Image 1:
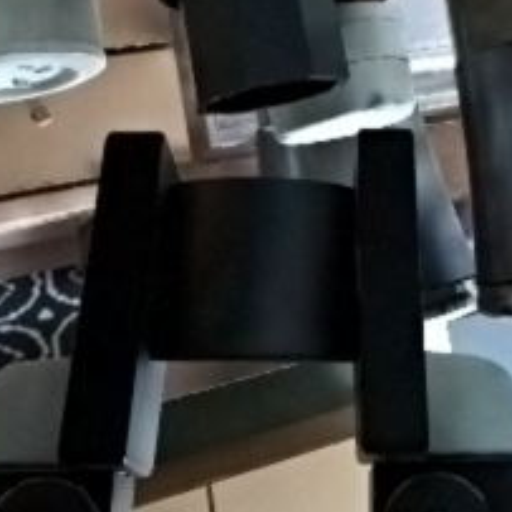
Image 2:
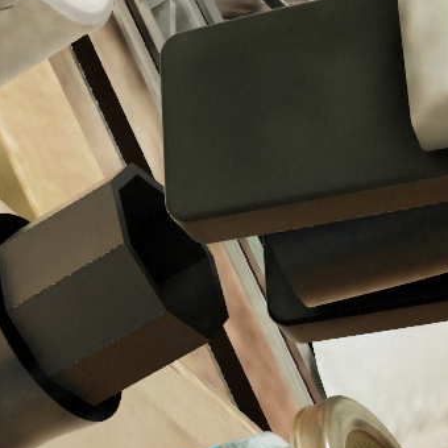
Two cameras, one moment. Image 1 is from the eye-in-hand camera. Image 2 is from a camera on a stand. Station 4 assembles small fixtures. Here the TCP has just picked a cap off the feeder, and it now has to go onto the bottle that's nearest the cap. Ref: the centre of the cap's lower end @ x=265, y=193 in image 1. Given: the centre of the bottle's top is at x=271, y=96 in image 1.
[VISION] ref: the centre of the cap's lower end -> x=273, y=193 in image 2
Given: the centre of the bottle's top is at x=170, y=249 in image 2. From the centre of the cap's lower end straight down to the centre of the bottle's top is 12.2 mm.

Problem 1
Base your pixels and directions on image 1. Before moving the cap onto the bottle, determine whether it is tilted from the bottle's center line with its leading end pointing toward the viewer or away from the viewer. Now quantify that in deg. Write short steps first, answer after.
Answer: If it were straight, the cap would be seen about 86° from end-on
It's seen about 81° from end-on
Its tail end leans 86 - 81 = 5° toward the viewer, so its leading end points away from the viewer
So: away, 5°

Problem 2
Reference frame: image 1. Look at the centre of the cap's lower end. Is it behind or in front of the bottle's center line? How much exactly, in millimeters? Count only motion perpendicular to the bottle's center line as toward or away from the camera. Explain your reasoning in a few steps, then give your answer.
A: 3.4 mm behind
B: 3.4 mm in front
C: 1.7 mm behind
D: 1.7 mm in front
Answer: Image 1: leading end at x=265, y=193, bottle at x=271, y=96
Image 2: leading end at x=273, y=193, bottle at x=170, y=249
Let g be the gap along the axis, d the offset away from image 1's camera, and s the offset to the right in image 1
s ≈ -3.1 mm
In image 1 it looks 12.3 mm out along the axis: 0.99 g + 0.16 d = 12.3
In image 2 it looks 0.2 mm across the axis (down is positive): -0.85 d - 0.52 s = 0.2
Solving: g = 12.2 mm, d = 1.7 mm
So: C

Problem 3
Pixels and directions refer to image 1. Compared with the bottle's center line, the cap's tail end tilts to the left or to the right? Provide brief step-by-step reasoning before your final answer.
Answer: Leading end at x=265, y=193
20 mm back along its center line: x=257, y=358
If it were straight, that would be at x=293, y=354
The difference has a component of 35.9 px to the left
At about 8.15 px/mm, that's 35.9 / 8.15 = 4.4 mm
Its tail end leans asin(4.4 / 20) = 13° that way, so its leading end points to the right
So: left
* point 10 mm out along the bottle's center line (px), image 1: x=285, y=171
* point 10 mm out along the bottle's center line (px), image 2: x=246, y=206
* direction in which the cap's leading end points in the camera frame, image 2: [-0.93, 0.33, 0.19]
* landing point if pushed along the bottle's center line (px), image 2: x=181, y=246
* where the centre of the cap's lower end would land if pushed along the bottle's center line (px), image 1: x=249, y=102

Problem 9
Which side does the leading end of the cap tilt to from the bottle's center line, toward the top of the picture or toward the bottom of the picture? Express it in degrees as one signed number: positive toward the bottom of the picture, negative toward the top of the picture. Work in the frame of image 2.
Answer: -11

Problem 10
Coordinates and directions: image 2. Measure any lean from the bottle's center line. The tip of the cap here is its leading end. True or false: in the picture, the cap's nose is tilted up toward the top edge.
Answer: True

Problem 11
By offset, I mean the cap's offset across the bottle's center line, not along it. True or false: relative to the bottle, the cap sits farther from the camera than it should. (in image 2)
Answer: True

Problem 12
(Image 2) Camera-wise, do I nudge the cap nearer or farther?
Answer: nearer
